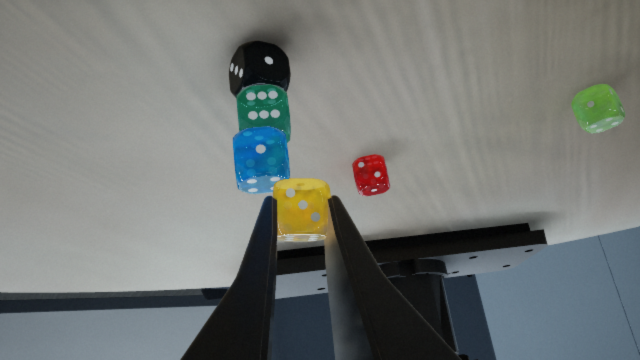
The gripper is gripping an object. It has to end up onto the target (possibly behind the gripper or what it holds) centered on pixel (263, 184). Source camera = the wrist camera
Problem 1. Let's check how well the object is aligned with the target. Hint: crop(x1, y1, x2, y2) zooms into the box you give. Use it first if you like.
crop(210, 90, 430, 310)
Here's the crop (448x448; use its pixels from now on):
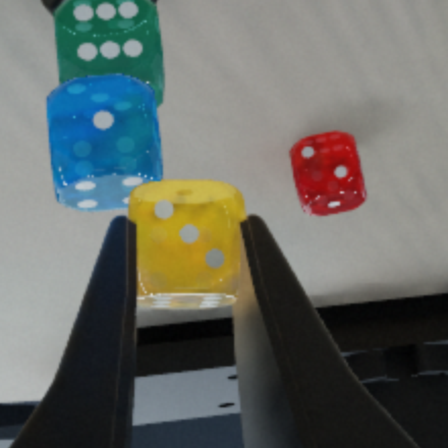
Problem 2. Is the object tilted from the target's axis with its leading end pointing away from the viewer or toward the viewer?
toward
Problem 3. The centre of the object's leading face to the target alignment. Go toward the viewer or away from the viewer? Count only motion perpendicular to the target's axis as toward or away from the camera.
away
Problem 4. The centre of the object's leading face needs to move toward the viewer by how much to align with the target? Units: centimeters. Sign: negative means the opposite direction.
-0.31
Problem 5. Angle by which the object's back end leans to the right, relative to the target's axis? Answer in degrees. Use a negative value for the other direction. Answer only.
-6
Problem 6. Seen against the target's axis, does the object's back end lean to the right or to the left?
left
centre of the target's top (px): (109, 193)
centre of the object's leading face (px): (184, 191)
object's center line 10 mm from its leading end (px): (185, 269)
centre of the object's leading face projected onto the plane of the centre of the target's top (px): (182, 174)
